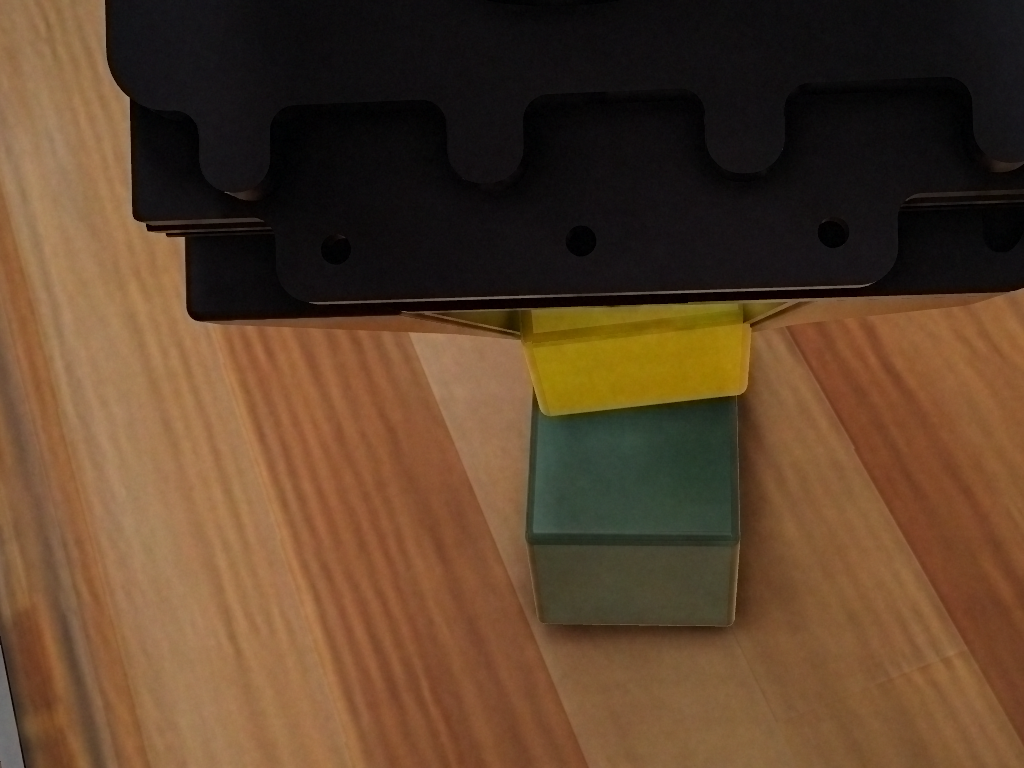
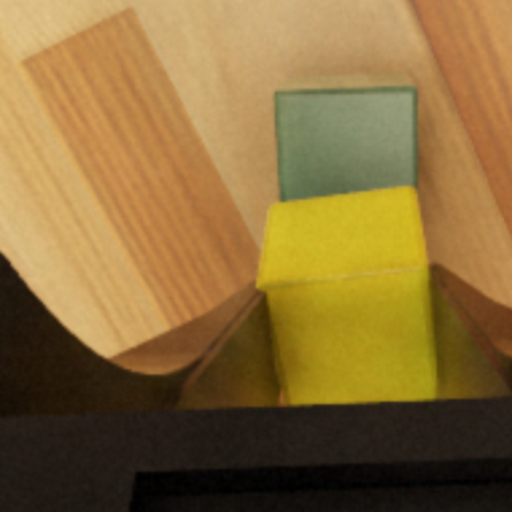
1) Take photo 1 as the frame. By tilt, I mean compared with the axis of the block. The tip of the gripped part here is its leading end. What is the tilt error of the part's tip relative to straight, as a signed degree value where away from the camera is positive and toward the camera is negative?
+14°
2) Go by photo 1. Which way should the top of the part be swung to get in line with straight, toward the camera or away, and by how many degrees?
Away from the camera, 14°
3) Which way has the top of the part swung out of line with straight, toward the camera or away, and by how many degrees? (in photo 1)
Toward the camera, 14°
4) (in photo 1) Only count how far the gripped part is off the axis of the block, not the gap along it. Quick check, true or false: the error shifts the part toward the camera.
True
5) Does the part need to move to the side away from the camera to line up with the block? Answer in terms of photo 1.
Yes
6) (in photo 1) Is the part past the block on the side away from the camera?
No
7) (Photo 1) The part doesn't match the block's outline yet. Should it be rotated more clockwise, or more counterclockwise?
It should be rotated more clockwise.
